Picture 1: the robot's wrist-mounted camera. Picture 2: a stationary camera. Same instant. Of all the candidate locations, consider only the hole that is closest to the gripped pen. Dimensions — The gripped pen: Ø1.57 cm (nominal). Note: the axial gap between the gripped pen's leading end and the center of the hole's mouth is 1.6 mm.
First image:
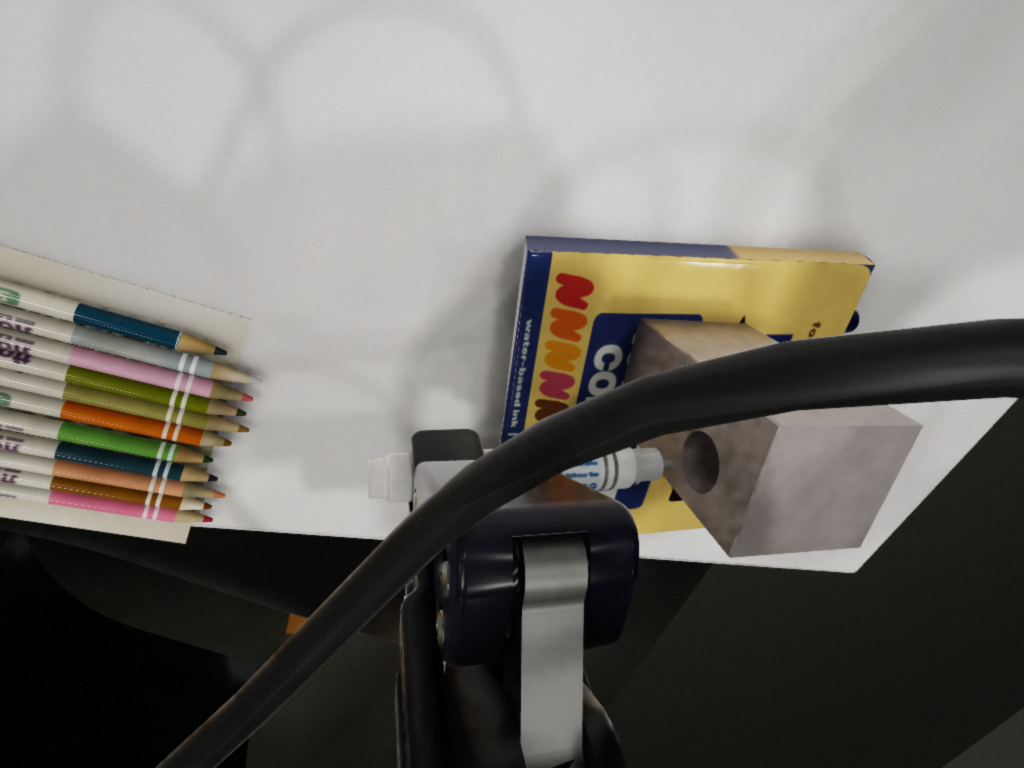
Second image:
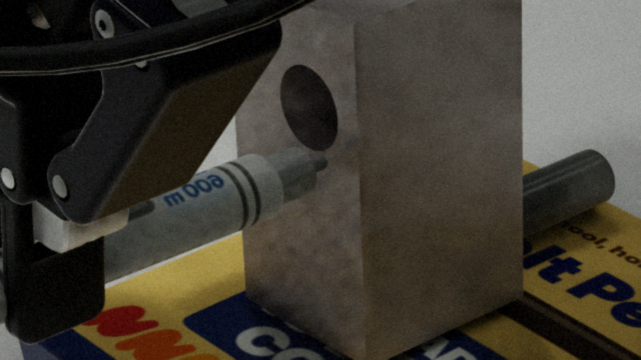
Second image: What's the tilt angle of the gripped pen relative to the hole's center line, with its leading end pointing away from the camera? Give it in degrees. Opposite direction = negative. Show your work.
Leading end at [325, 161]
50 mm back along its center line: [156, 225]
If it were straight, that would be at [153, 228]
The difference has a component of 3.0 px closer to the camera
At about 2.27 px/mm, that's 3.0 / 2.27 = 1.3 mm
Its tail end leans asin(1.3 / 50) = 1° that way, so its leading end points farther from the camera
So: 1
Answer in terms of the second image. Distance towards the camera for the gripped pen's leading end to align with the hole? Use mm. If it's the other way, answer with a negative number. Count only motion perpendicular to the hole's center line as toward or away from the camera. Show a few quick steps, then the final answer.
The second image: leading end at [325, 161], hole at [308, 108]
The first image: leading end at [674, 463], hole at [699, 462]
Let g be the gap along the axis, d the offset away from the second image's camera, and s the offset downward in the second image
s ≈ 13.0 mm
In the second image it looks 0.6 mm out along the axis: 0.82 g + 0.57 d - 0.01 s = 0.6
In the first image it looks 0.2 mm across the axis (down is positive): -1.0 d - 0.08 s = 0.2
Solving: g = 1.8 mm, d = -1.2 mm
So: -1.2
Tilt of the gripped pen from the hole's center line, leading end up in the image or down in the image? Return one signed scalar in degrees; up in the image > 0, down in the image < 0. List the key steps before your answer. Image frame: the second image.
Leading end at [325, 161]
50 mm back along its center line: [156, 225]
If it were straight, that would be at [153, 228]
The difference has a component of 1.6 px up in the image
At about 4.49 px/mm, that's 1.6 / 4.49 = 0.4 mm
Its tail end leans asin(0.4 / 50) = 0° that way
So: 0
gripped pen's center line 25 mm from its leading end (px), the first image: [611, 466]
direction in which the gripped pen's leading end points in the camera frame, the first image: [0.96, -0.01, 0.28]
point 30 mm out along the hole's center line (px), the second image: [207, 146]
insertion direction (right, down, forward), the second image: [0.77, -0.31, 0.56]
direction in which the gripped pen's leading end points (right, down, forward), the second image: [0.76, -0.29, 0.58]
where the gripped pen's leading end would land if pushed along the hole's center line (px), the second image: [331, 158]
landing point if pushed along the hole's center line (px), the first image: [678, 462]
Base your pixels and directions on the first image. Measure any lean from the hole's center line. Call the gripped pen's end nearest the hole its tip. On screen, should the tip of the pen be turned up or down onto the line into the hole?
down
